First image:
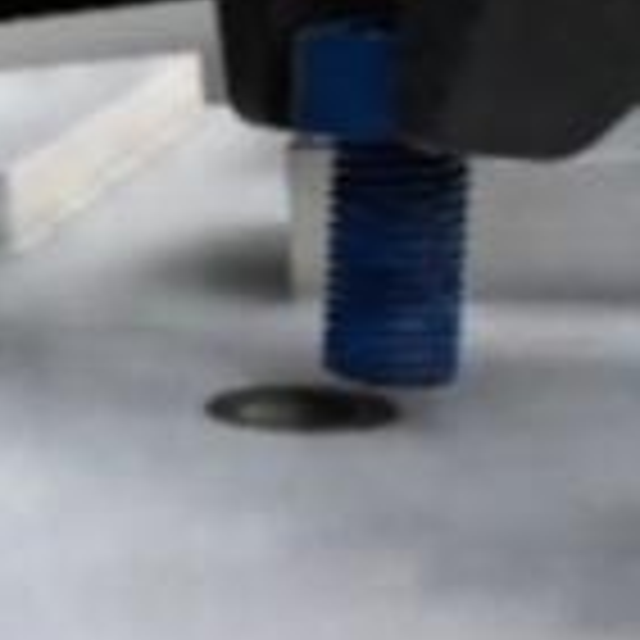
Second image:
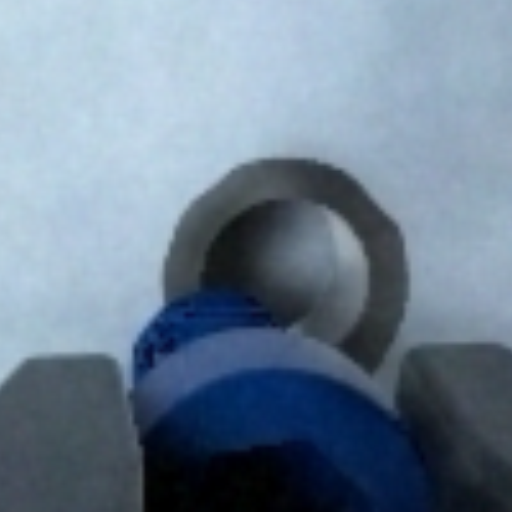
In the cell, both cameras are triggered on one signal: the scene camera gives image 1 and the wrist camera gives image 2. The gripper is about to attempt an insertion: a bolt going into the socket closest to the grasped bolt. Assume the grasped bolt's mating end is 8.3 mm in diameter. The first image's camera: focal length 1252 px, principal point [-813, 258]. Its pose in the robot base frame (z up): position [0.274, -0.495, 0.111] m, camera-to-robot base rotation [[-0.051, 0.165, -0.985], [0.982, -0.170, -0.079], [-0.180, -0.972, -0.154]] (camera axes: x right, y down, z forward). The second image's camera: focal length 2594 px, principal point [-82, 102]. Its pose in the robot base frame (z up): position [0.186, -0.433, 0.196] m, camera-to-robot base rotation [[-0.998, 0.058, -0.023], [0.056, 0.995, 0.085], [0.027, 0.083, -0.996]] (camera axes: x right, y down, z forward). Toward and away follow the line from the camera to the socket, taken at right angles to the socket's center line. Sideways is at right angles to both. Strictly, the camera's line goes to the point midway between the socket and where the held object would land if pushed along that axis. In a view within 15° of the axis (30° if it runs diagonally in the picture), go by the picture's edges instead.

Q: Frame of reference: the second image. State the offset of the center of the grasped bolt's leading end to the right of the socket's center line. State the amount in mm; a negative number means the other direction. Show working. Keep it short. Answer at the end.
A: Leading end at [212, 368], socket at [286, 282]
Gap along the axis ≈ 3.9 mm
Pushed straight in, it lands at [202, 354]
Its miss has a component of 83.4 px to the left
Scale that way ≈ 19.32 px/mm
Offset = 83.4 / 19.32 = 4.3 mm
Answer: -4.3
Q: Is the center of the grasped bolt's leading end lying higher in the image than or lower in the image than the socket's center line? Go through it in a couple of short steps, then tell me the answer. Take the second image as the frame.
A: Leading end at [212, 368], socket at [286, 282]
Gap along the axis ≈ 3.9 mm
Pushed straight in, it lands at [202, 354]
Its miss has a component of 71.3 px toward the bottom of the picture
Scale that way ≈ 19.19 px/mm
Offset = 71.3 / 19.19 = 3.7 mm
Answer: lower
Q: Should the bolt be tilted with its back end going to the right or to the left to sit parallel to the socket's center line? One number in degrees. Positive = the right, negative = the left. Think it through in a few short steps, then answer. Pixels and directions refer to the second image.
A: Leading end at [212, 368]
20 mm back along its center line: [256, 472]
If it were straight, that would be at [279, 455]
The difference has a component of 22.4 px to the left
At about 23.45 px/mm, that's 22.4 / 23.45 = 1.0 mm
Its back end leans asin(1.0 / 20) = 3° that way, so its leading end points to the right
Answer: 3
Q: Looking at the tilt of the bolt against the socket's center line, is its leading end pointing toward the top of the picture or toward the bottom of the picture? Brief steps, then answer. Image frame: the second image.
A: Leading end at [212, 368]
20 mm back along its center line: [256, 472]
If it were straight, that would be at [279, 455]
The difference has a component of 17.1 px toward the bottom of the picture
At about 23.2 px/mm, that's 17.1 / 23.2 = 0.7 mm
Its back end leans asin(0.7 / 20) = 2° that way, so its leading end points toward the top of the picture
Answer: up
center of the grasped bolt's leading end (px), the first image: [387, 372]
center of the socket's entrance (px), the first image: [299, 408]
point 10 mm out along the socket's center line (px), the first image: [294, 296]
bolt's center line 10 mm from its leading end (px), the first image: [393, 254]
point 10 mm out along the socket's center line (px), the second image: [321, 314]
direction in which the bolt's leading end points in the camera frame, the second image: [0.02, -0.12, 0.99]
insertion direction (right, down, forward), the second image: [-0.03, -0.08, 1.00]
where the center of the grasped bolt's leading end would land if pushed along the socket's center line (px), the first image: [389, 416]
